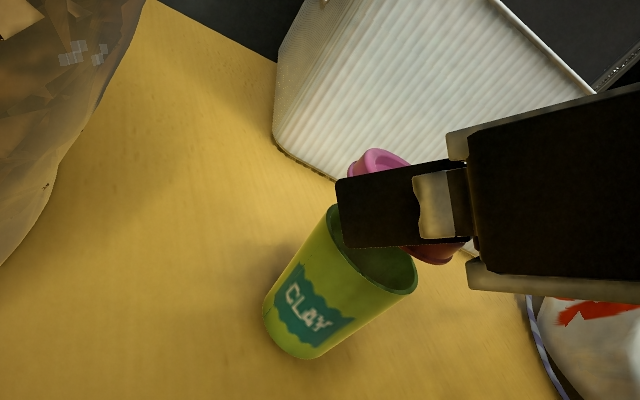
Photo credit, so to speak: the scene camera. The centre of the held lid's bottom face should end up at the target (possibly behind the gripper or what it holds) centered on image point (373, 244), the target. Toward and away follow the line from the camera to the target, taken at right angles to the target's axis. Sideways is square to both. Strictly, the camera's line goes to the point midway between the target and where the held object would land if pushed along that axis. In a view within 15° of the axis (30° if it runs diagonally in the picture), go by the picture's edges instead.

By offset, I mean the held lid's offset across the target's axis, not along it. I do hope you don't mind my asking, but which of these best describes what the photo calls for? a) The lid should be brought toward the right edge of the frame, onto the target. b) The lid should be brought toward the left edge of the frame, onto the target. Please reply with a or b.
a
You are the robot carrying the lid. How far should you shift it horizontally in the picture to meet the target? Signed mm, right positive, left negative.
+2 mm
